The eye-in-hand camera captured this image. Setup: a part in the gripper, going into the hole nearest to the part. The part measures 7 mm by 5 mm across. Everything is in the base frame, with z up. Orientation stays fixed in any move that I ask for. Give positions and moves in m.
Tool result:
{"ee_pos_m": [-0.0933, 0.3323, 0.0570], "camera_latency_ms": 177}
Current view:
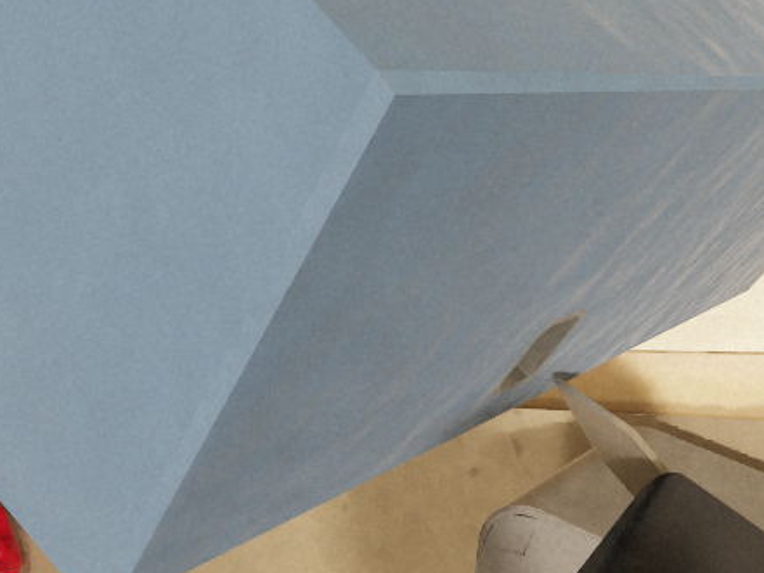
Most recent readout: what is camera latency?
177 ms
